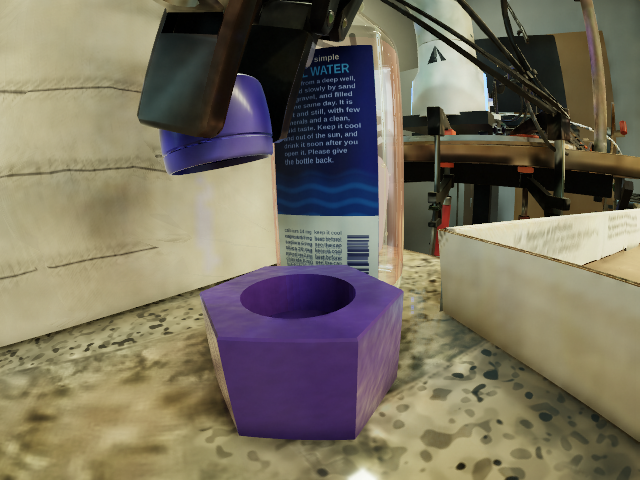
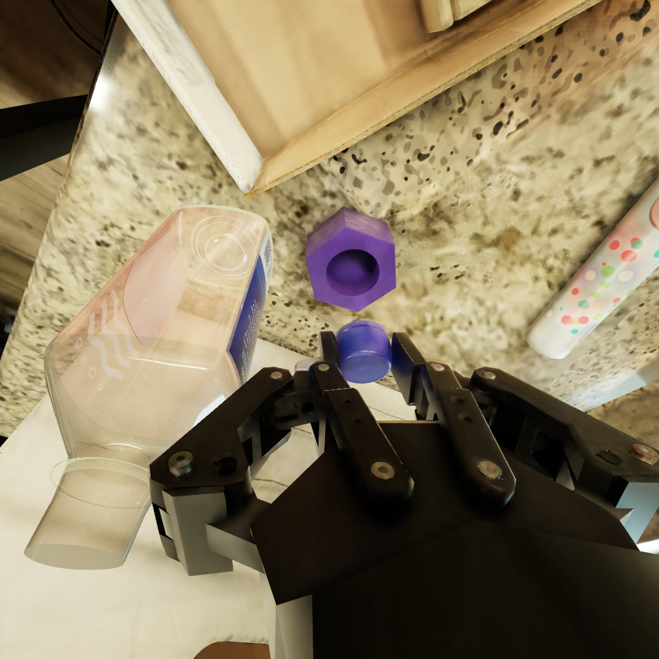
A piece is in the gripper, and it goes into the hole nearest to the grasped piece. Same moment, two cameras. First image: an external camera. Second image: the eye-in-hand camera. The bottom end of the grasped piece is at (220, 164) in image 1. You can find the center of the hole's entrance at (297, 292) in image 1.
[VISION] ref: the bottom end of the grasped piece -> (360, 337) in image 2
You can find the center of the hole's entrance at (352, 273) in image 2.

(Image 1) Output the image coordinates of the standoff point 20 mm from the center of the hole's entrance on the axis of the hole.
(293, 222)
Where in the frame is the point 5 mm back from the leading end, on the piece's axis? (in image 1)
(217, 147)
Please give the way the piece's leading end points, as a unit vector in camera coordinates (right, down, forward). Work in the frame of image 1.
[0.16, 0.97, 0.21]
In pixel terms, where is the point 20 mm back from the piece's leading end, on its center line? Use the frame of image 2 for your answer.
(364, 367)
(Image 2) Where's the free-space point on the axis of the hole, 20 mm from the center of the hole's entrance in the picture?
(355, 292)
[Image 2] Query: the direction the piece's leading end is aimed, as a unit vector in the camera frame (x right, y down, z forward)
[-0.04, -0.74, 0.68]
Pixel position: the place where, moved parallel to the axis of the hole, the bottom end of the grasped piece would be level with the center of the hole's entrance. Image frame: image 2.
(355, 300)
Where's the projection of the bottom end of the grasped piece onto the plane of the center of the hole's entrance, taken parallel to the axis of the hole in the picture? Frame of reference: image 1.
(232, 291)
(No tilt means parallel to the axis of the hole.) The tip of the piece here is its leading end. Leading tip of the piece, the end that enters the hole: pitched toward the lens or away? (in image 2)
Toward the lens
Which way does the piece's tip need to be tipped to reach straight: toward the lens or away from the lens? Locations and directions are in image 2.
Away from the lens, by 7°.
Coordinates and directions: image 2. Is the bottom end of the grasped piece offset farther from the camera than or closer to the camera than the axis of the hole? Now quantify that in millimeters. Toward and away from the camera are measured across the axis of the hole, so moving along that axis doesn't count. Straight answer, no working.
Farther, 19.6 mm
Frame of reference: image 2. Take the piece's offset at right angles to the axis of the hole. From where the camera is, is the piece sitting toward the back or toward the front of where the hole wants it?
back
